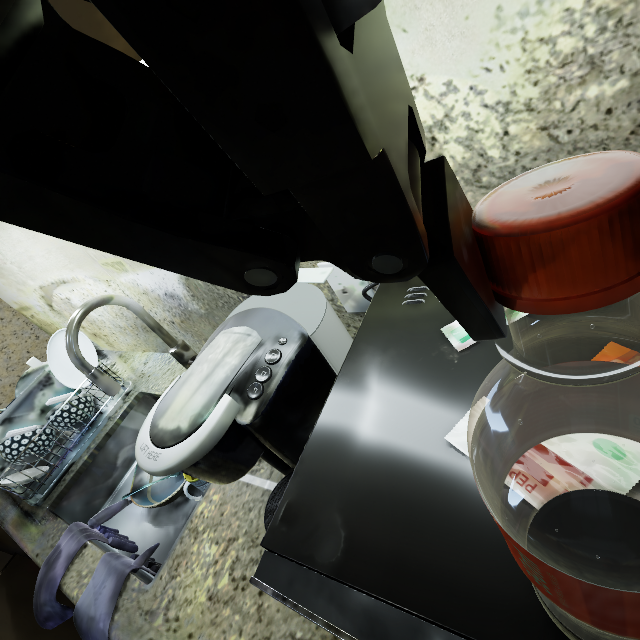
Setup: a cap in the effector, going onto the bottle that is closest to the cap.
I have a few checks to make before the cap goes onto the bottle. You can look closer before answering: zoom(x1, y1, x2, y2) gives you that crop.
zoom(280, 140, 640, 500)
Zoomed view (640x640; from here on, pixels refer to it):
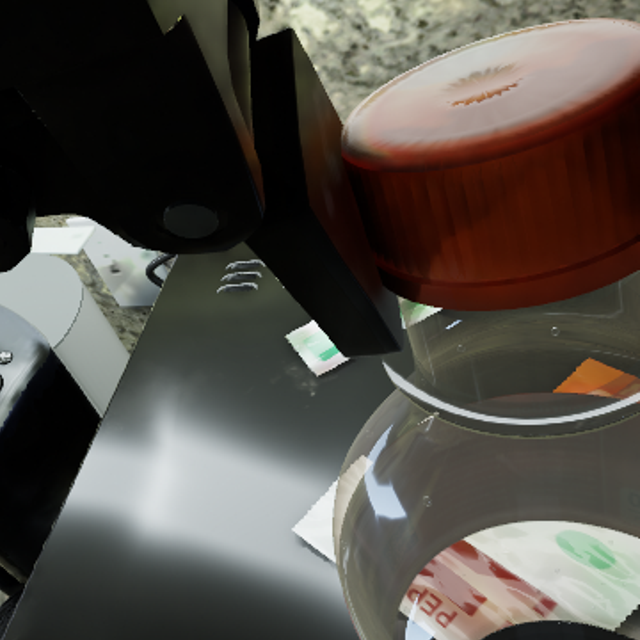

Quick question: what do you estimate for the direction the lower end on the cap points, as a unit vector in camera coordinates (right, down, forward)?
[0.45, 0.77, 0.44]

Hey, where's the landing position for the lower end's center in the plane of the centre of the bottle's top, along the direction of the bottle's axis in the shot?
(526, 318)

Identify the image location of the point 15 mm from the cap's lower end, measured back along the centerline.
(486, 102)

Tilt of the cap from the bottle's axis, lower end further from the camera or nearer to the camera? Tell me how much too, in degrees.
nearer, 8.6°

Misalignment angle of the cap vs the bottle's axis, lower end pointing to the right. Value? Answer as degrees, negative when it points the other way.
2.3

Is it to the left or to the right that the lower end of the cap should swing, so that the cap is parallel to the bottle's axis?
left

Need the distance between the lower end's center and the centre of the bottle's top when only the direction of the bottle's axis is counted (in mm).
14.8 mm

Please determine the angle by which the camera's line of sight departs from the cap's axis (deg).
58.2°

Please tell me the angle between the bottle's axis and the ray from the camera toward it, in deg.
43.2°

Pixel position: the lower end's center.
(512, 227)
